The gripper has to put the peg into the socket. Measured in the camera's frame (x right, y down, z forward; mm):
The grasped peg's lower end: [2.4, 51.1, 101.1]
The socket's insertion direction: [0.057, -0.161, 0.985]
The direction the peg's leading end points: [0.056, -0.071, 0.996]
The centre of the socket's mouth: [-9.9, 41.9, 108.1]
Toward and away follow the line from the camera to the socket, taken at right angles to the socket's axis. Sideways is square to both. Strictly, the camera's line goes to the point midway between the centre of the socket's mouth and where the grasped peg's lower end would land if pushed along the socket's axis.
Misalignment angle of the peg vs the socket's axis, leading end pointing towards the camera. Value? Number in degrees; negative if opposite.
-5
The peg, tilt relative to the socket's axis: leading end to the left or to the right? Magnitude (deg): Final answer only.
Right, 1°
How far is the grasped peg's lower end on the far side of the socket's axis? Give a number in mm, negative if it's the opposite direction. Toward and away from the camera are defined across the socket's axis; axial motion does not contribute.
6
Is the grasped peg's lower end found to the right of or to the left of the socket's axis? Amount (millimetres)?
Right, 14 mm
